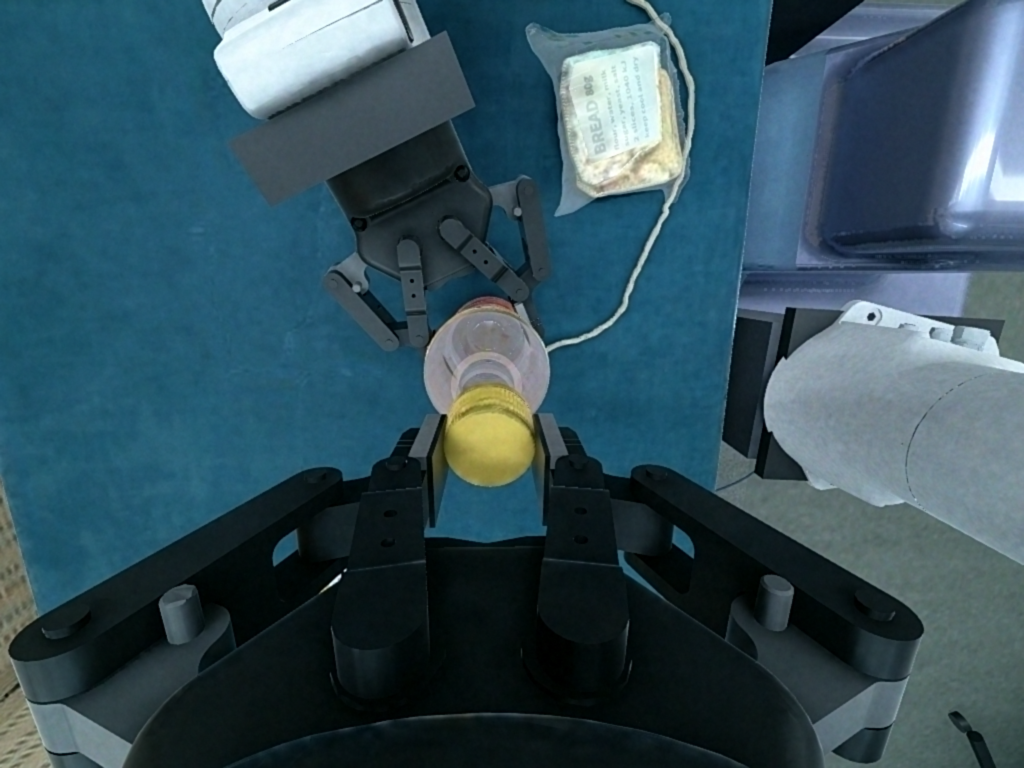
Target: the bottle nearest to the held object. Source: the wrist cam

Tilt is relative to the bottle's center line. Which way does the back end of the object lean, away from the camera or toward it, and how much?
Away from the camera, 8 degrees.
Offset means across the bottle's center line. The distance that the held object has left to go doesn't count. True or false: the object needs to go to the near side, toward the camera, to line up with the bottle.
True
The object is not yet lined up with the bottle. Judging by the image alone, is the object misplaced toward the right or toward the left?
Toward the right
